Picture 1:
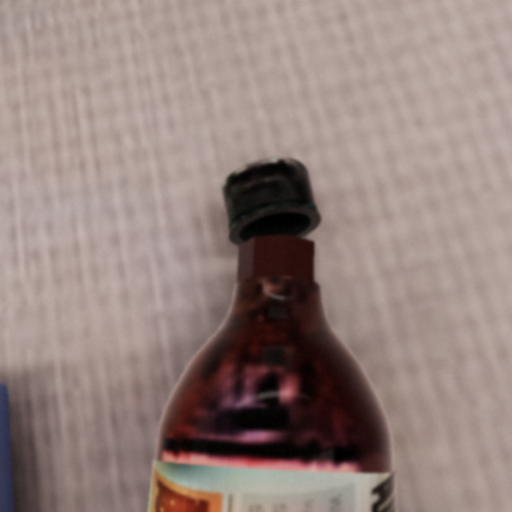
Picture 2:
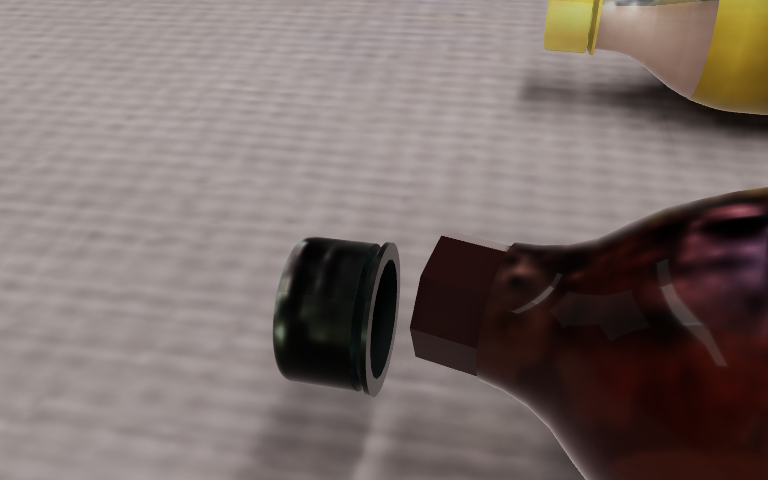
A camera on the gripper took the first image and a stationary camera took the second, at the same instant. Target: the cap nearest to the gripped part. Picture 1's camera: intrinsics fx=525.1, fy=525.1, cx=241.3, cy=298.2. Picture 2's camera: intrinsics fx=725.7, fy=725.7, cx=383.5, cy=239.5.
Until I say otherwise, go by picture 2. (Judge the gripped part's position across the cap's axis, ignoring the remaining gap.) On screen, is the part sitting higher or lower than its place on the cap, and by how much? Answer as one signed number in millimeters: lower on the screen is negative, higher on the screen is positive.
+5.8 mm

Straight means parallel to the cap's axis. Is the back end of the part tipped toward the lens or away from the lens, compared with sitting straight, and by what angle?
Toward the lens, 10°

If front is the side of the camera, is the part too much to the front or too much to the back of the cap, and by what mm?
Too much to the front, 6.5 mm.

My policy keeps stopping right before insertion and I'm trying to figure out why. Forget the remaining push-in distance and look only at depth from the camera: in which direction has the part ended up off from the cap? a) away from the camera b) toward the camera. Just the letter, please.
b

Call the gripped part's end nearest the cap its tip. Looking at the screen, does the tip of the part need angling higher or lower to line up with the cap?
Lower

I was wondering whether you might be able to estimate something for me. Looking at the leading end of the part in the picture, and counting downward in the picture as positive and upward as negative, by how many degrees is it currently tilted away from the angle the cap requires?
-8°
